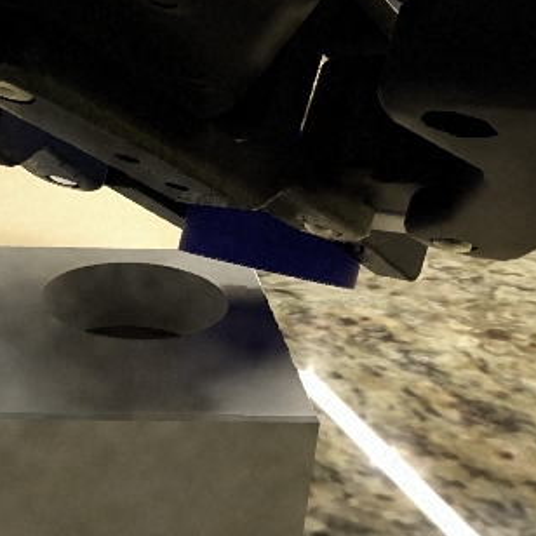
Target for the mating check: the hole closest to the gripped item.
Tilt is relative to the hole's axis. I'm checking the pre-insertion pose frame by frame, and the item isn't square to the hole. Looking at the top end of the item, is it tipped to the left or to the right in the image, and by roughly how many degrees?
To the right, about 8.7°
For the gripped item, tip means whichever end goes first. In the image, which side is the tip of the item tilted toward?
Left
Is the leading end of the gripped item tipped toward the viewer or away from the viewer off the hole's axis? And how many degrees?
Toward, 22.2°
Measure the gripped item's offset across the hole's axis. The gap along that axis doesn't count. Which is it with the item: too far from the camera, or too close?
Too close to the camera, 3.3 mm.
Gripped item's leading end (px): (264, 270)
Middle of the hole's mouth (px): (134, 297)
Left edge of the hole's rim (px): (42, 290)
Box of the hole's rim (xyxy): [41, 262, 227, 339]
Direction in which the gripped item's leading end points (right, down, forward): [-0.22, 0.97, 0.11]
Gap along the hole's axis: 8.3 mm
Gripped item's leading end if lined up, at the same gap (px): (136, 253)
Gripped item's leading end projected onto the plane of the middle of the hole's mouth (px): (259, 315)
